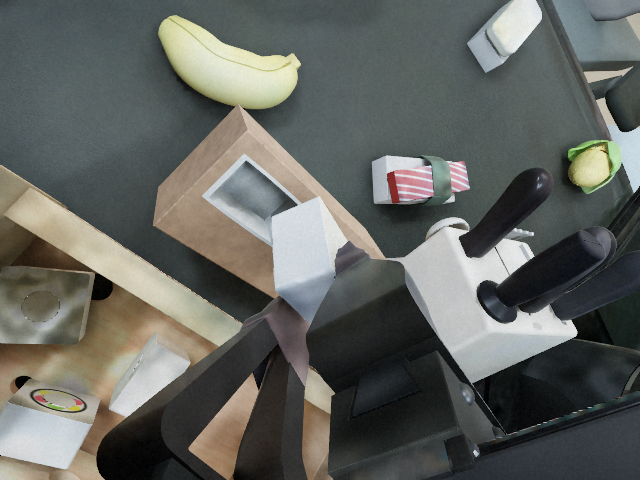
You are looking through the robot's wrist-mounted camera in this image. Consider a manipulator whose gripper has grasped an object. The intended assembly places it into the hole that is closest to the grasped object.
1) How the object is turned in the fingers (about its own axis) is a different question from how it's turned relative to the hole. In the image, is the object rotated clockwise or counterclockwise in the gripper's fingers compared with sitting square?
clockwise
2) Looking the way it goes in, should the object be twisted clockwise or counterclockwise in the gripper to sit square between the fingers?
It should be twisted counterclockwise in the gripper.
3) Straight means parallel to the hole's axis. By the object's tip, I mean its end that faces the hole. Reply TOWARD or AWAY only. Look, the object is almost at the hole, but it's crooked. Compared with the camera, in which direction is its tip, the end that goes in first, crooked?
TOWARD
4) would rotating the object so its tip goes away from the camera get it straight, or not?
yes
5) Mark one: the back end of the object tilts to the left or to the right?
left
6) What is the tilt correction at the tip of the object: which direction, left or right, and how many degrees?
Left, 11°
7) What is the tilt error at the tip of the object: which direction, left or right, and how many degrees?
Right, 11°
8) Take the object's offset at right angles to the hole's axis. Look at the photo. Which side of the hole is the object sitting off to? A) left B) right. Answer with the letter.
B
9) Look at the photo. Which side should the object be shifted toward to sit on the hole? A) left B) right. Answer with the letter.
A
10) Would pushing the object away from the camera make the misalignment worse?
Yes
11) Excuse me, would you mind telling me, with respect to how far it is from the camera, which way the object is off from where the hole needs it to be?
Too far from the camera
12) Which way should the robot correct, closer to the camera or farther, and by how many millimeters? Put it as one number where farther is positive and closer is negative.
-5.8 mm
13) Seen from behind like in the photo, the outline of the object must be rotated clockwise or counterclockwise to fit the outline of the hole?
counterclockwise
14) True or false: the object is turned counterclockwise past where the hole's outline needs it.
False
